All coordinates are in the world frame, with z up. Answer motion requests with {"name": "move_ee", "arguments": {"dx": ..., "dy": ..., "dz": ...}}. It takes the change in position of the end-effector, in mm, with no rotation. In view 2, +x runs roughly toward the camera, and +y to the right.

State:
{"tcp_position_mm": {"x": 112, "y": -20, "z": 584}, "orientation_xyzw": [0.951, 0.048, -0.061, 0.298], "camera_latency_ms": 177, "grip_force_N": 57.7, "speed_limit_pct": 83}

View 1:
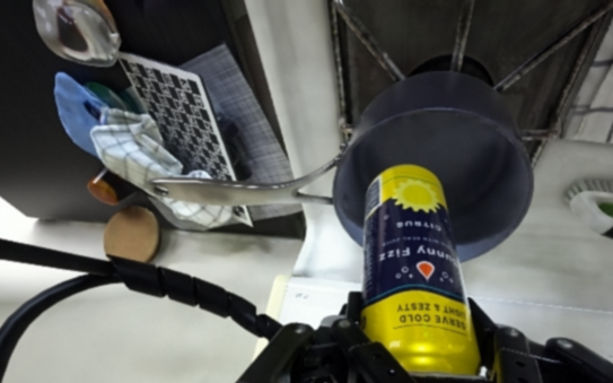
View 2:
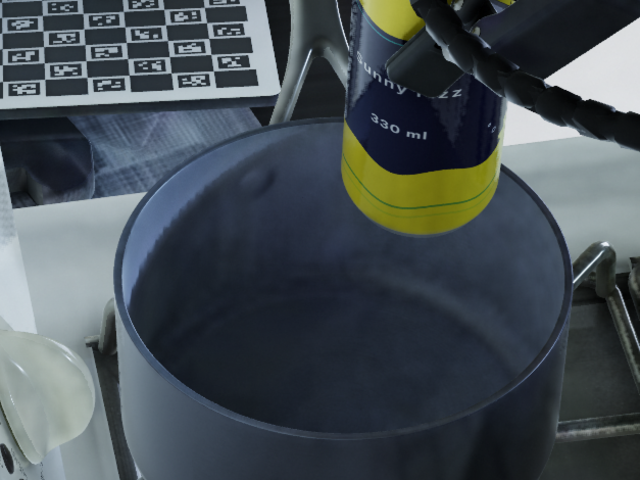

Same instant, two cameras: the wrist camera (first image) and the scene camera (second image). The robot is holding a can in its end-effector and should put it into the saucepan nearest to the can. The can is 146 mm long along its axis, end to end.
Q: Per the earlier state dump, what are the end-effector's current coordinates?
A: {"x": 112, "y": -20, "z": 584}

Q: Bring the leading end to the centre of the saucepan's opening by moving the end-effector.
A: {"name": "move_ee", "arguments": {"dx": 23, "dy": -28, "dz": -21}}

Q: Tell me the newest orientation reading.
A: [0.951, 0.048, -0.061, 0.298]
